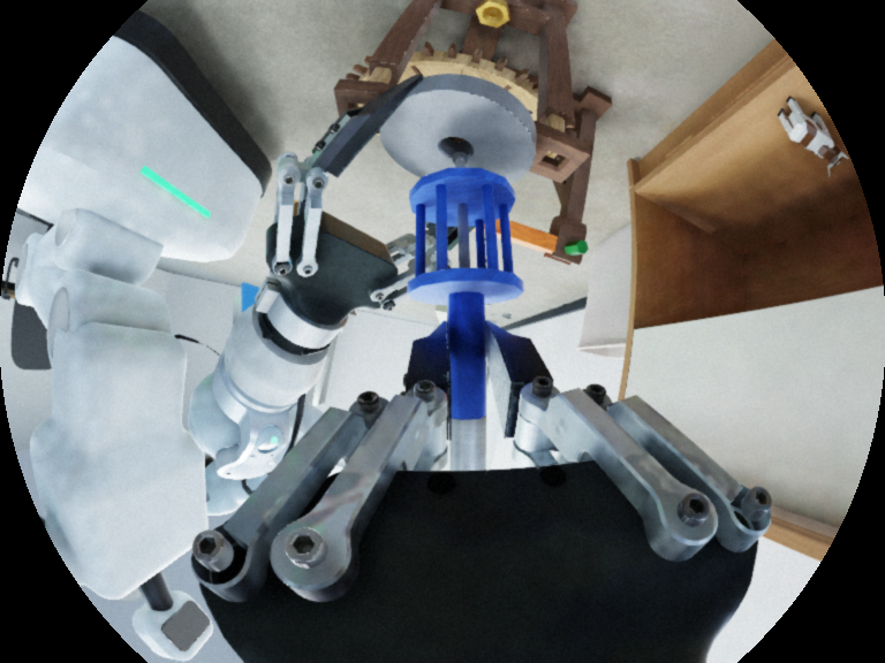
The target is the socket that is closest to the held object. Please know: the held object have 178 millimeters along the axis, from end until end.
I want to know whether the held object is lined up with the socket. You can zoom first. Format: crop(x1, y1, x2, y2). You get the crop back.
crop(410, 110, 530, 230)
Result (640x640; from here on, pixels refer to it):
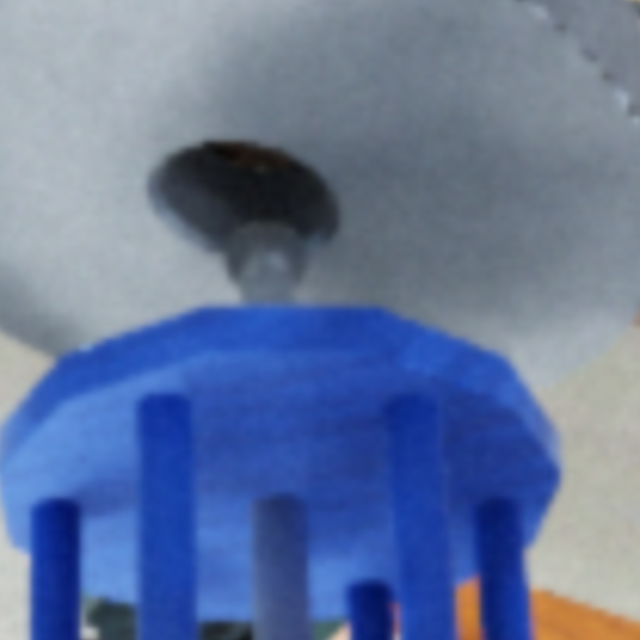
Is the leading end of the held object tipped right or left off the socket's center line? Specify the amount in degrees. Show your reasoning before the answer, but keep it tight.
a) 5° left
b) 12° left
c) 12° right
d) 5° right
Leading end at [264, 229]
30 mm back along its center line: [277, 487]
If it were straight, that would be at [205, 481]
The difference has a component of 71.3 px right
At about 11.3 px/mm, that's 71.3 / 11.3 = 6.3 mm
Its tail end leans asin(6.3 / 30) = 12° that way, so its leading end points left
Answer: b
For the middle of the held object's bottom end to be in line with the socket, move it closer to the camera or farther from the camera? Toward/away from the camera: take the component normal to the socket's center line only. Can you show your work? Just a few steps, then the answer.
Leading end at [264, 229], socket at [243, 203]
Gap along the axis ≈ 1.0 mm
Pushed straight in, it lands at [266, 222]
Its miss has a component of 13.3 px farther from the camera
Scale that way ≈ 6.23 px/mm
Offset = 13.3 / 6.23 = 2.1 mm
Answer: closer
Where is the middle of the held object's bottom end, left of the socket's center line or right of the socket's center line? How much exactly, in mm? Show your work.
Leading end at [264, 229], socket at [243, 203]
Gap along the axis ≈ 1.0 mm
Pushed straight in, it lands at [266, 222]
Its miss has a component of 26.8 px right
Scale that way ≈ 10.46 px/mm
Offset = 26.8 / 10.46 = 2.6 mm
Answer: right, 2.6 mm
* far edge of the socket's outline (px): [231, 254]
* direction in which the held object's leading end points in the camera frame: [-0.01, -1.00, 0.09]
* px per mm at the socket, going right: 10.5
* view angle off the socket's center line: 51°
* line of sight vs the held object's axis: 51°
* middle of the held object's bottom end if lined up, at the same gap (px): [241, 210]
